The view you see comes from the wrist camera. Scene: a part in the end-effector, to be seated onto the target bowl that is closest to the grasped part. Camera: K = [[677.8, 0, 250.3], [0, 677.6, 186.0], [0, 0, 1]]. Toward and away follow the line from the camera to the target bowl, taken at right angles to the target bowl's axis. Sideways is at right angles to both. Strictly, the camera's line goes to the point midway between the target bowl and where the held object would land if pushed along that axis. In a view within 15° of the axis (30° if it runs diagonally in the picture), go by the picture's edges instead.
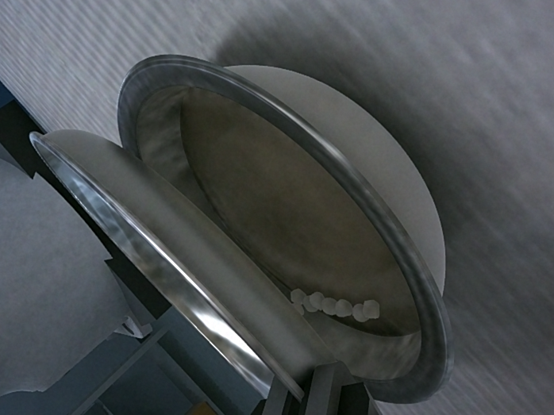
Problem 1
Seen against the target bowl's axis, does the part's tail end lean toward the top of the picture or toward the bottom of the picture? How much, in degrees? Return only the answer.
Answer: down, 1 deg
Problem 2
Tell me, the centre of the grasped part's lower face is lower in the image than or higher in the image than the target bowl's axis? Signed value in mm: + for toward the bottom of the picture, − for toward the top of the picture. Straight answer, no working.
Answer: -0.6
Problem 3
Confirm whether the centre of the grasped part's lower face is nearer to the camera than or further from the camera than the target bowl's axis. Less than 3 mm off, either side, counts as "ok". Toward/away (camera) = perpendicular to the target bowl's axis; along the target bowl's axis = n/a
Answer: ok
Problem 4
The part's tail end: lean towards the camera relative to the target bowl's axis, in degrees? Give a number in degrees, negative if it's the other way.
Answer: -12
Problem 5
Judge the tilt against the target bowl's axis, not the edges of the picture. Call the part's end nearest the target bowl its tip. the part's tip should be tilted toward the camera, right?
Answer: no
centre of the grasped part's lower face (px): [227, 274]
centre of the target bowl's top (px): [259, 246]
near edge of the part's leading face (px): [250, 252]
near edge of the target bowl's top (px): [346, 163]
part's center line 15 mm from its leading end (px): [192, 308]
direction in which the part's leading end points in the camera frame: [0.70, -0.67, 0.24]
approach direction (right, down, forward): [0.67, -0.60, 0.44]
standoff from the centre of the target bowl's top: 14.4 mm
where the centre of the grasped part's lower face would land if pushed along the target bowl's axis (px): [258, 244]
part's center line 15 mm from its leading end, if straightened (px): [193, 307]
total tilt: 12 deg
